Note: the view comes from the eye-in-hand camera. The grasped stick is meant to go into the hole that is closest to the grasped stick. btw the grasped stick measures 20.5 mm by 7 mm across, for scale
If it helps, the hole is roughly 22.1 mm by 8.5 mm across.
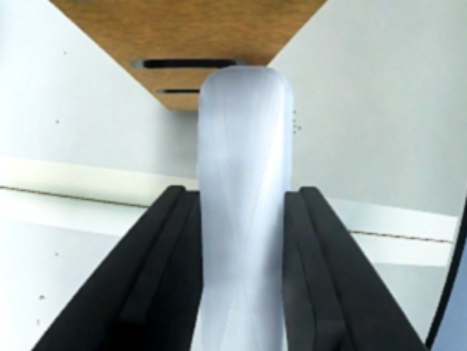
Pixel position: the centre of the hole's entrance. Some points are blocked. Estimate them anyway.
[189, 63]
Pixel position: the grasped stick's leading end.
[246, 66]
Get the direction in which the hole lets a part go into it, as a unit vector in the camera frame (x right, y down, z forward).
[0.02, -0.98, -0.18]
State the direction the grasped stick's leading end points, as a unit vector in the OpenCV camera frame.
[0.02, -0.99, -0.16]
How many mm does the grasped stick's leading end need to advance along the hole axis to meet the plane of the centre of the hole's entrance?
1 mm
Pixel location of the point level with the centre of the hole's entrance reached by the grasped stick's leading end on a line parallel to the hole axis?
[246, 60]
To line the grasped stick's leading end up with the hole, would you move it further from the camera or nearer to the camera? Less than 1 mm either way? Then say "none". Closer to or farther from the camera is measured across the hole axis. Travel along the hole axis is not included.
Further
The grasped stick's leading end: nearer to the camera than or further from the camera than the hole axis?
Nearer
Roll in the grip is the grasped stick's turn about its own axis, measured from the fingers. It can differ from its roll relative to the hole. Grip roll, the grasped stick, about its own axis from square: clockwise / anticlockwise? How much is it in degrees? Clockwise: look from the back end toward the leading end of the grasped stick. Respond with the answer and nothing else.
Anticlockwise, 5°
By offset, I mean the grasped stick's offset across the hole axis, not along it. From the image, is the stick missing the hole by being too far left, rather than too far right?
No
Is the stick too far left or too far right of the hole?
right
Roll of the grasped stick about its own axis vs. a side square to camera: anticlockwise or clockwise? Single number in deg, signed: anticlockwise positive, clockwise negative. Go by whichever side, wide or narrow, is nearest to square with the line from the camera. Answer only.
7
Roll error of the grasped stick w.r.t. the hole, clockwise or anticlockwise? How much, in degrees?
Anticlockwise, 14°
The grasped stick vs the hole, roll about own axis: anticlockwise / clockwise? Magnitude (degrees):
Anticlockwise, 14°
